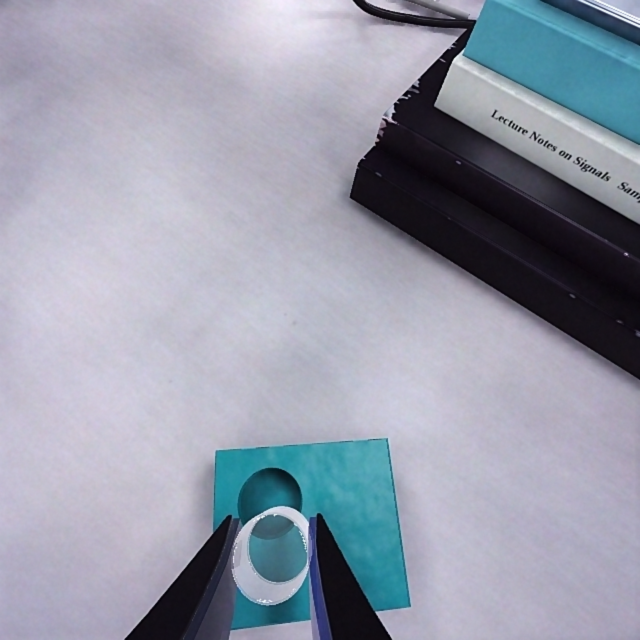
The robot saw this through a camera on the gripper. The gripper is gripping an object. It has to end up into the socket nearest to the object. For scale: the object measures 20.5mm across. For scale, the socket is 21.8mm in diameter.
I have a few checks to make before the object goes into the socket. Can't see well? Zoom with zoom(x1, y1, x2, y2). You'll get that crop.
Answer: zoom(160, 400, 400, 640)
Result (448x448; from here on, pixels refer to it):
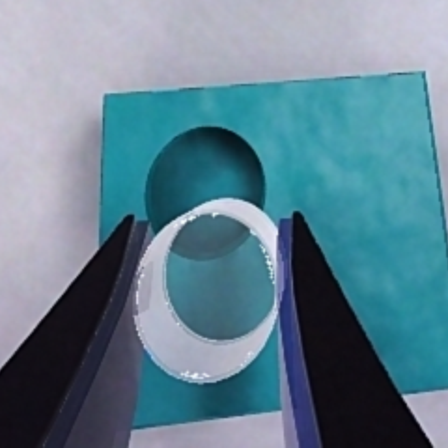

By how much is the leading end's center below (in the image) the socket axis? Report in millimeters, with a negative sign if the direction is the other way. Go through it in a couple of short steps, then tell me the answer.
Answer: Leading end at (224, 269), socket at (205, 191)
Gap along the axis ≈ 8.4 mm
Pushed straight in, it lands at (224, 259)
Its miss has a component of 69.0 px down in the image
Scale that way ≈ 6.39 px/mm
Offset = 69.0 / 6.39 = 10.8 mm
Answer: 10.8
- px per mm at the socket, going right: 5.6
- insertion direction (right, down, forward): [-0.10, 0.38, 0.92]
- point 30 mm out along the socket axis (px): (199, 209)
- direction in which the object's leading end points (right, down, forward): [0.00, 0.44, 0.90]
